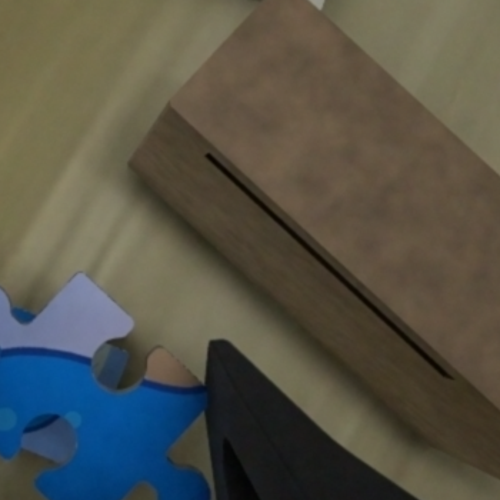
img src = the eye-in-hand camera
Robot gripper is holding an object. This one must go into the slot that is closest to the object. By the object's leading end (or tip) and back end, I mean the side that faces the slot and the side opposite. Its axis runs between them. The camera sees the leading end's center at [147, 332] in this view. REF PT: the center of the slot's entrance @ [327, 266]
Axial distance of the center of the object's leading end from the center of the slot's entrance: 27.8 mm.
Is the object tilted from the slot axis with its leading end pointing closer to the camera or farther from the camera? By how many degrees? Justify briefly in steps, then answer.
If it were straight, the object would be seen about 89° from end-on
It's seen about 94° from end-on
Its back end leans 94 - 89 = 5° farther from the camera, so its leading end points closer to the camera
Final answer: 5° closer

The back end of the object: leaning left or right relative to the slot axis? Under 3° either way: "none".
none

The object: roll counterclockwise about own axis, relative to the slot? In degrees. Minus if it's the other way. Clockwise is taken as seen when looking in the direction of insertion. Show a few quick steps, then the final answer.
Across its leading end, its midline runs from [80, 269] to [215, 394]
Matched to the slot, that would run from [80, 269] to [215, 395]
So it's rolled about 2° clockwise
Final answer: -2

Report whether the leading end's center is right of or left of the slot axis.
left

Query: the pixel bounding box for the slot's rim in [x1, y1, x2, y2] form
[204, 152, 456, 380]

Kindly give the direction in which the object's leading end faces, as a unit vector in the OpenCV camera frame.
[0.68, -0.73, 0.03]

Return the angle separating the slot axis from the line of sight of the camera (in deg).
75

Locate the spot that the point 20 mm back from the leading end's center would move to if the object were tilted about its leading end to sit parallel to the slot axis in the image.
[63, 426]

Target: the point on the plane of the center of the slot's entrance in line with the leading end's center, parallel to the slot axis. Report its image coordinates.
[259, 207]

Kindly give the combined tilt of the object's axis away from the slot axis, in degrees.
5
